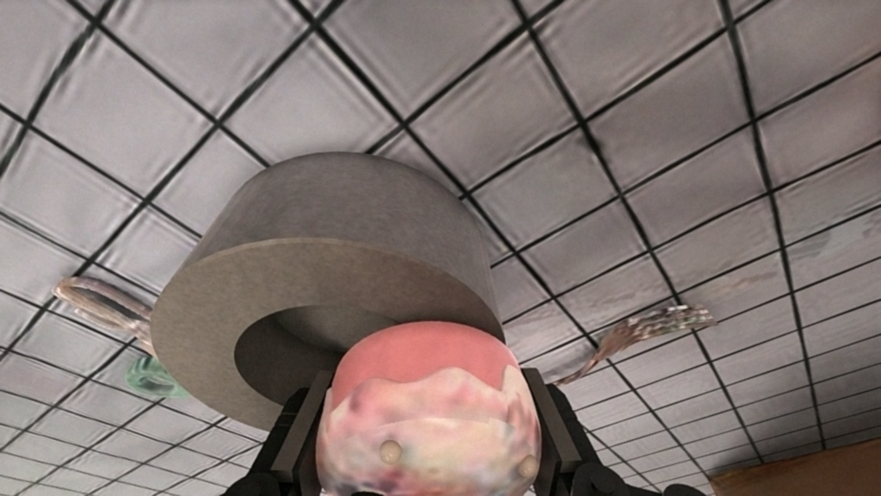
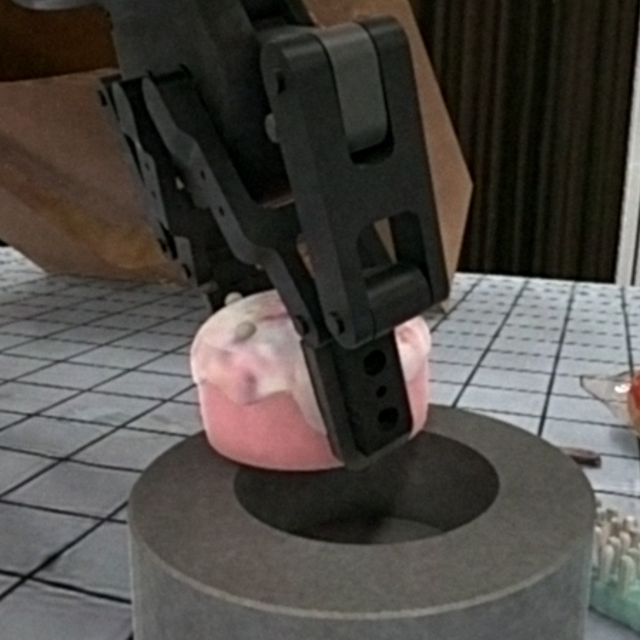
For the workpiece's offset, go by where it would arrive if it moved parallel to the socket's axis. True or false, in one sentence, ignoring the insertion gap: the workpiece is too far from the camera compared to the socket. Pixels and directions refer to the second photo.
True, it is too far from the camera.
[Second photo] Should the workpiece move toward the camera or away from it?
toward
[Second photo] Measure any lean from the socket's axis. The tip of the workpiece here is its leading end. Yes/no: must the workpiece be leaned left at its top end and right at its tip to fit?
no
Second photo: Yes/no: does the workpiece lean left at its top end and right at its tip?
yes
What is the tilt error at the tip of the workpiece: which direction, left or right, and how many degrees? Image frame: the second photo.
Right, 4°
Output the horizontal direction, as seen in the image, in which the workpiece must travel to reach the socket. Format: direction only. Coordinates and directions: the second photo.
right
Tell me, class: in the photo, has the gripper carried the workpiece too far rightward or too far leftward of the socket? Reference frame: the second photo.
It has carried it too far leftward.
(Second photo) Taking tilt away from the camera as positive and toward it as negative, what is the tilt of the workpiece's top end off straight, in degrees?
-2°
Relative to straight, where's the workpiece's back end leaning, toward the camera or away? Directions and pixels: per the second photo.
It's leaning toward the camera.
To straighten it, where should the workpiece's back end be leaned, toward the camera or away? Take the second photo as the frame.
It should be leaned away from the camera.
